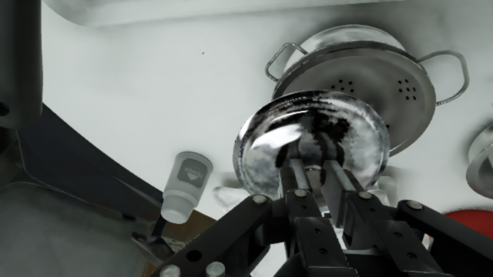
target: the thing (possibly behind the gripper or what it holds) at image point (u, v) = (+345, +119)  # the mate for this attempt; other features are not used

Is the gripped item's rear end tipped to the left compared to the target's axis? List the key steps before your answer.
Leading end at (308, 160)
10 mm back along its center line: (310, 170)
If it were straight, that would be at (308, 172)
The difference has a component of 2.8 px to the right
At about 1.68 px/mm, that's 2.8 / 1.68 = 1.7 mm
Its rear end leans asin(1.7 / 10) = 10° that way, so its leading end points to the left
Final answer: no
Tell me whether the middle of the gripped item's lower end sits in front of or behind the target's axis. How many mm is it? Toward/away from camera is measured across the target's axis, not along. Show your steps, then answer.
Leading end at (308, 160), target at (345, 119)
Gap along the axis ≈ 26.5 mm
Pushed straight on, it lands at (309, 131)
Its miss has a component of 10.2 px away from the viewer
Scale that way ≈ 1.07 px/mm
Offset = 10.2 / 1.07 = 9.5 mm
Final answer: 9.5 mm behind
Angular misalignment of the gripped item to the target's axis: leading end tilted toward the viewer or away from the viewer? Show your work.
Leading end at (308, 160)
10 mm back along its center line: (310, 170)
If it were straight, that would be at (308, 172)
The difference has a component of 2.0 px toward the viewer
At about 1.01 px/mm, that's 2.0 / 1.01 = 2.0 mm
Its rear end leans asin(2.0 / 10) = 12° that way, so its leading end points away from the viewer
Final answer: away
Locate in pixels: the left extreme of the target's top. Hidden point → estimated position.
(269, 123)
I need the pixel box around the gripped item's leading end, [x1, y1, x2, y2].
[233, 89, 388, 212]
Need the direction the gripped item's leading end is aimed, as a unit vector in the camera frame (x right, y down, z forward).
[0.05, -0.55, 0.83]
